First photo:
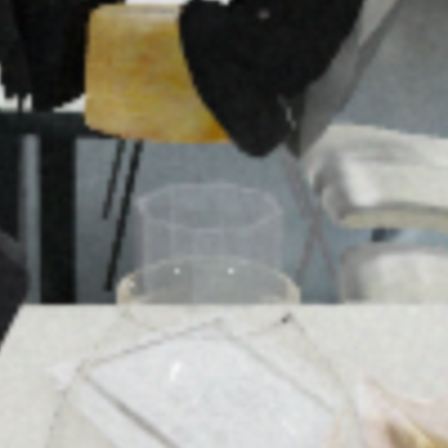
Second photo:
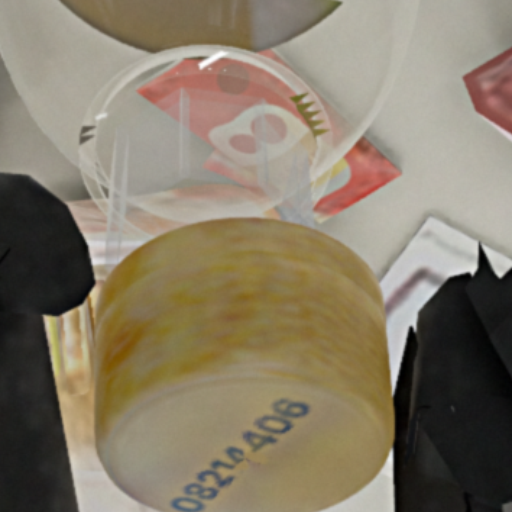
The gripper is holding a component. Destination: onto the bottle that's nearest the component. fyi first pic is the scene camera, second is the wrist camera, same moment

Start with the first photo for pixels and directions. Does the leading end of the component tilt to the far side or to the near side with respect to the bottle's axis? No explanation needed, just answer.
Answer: near side
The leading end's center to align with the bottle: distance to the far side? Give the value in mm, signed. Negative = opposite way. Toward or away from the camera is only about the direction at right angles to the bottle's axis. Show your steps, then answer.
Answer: The first photo: leading end at x=179, y=123, bottle at x=208, y=205
The second photo: leading end at x=239, y=314, bottle at x=208, y=250
Let g be the gap along the axis, d the offset away from the first photo's camera, and s the offset to the right in the first photo
s ≈ -4.8 mm
In the first photo it looks 12.4 mm out along the axis: 0.94 g + 0.35 d = 12.4
In the second photo it looks 3.1 mm across the axis (right is positive): 0.42 d - 0.91 s = 3.1
Solving: g = 14.3 mm, d = -3.0 mm
Answer: 3.0
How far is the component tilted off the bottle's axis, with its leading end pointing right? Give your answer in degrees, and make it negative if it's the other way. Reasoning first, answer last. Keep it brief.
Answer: Leading end at x=179, y=123
10 mm back along its center line: x=182, y=58
If it were straight, that would be at x=180, y=59
The difference has a component of 1.5 px right
At about 6.64 px/mm, that's 1.5 / 6.64 = 0.2 mm
Its rear end leans asin(0.2 / 10) = 1° that way, so its leading end points left
Answer: -1
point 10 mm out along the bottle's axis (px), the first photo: x=210, y=145
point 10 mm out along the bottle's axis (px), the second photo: x=208, y=315
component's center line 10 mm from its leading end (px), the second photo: x=243, y=395
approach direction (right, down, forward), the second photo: [-0.02, -0.80, 0.60]
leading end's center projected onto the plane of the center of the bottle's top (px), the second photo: x=237, y=217
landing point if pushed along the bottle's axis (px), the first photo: x=178, y=211
